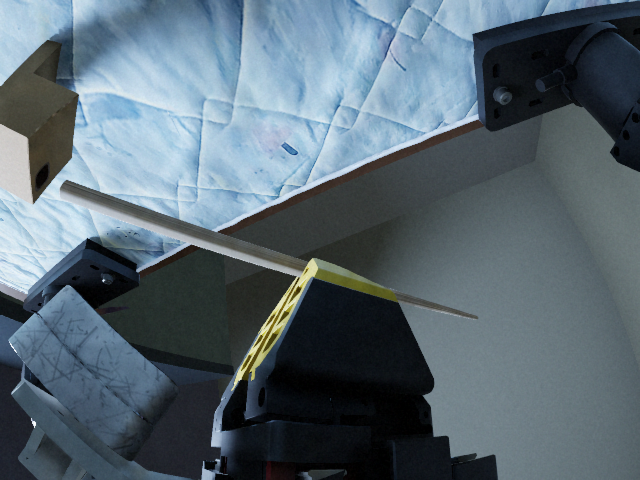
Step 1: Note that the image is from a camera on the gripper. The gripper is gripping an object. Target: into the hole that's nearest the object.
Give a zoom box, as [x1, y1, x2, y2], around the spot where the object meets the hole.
[0, 130, 130, 260]
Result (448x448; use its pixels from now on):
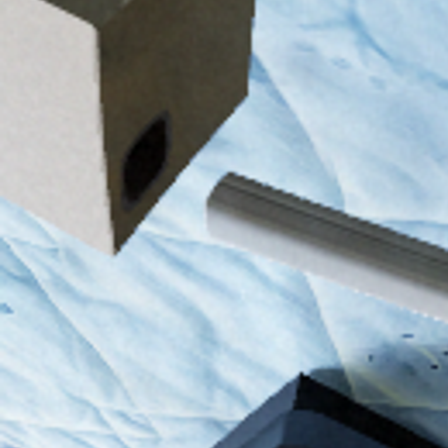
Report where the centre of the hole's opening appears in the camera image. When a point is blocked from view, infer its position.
[145, 160]
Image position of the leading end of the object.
[215, 202]
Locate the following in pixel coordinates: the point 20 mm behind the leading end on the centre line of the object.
[348, 251]
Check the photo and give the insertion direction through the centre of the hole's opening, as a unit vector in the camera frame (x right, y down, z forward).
[-0.82, -0.39, -0.41]
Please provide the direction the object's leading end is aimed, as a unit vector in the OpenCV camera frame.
[-0.88, -0.30, -0.37]
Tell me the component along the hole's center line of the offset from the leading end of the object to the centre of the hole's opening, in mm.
14.3
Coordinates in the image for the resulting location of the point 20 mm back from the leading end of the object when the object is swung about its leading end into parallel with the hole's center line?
[345, 267]
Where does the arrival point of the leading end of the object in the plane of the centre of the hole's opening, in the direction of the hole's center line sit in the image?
[131, 159]
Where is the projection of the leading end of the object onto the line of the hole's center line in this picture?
[228, 203]
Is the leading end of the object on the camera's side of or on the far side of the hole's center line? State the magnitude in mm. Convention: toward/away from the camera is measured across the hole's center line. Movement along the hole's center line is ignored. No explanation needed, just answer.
4.4 mm to the camera's side
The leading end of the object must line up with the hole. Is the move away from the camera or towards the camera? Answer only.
away
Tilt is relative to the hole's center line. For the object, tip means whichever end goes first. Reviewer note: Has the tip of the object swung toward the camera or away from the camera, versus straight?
The tip has swung 3° away from the camera.
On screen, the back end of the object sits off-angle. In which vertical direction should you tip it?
Down
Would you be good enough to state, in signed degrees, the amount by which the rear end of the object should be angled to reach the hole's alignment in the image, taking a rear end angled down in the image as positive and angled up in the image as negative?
+5°
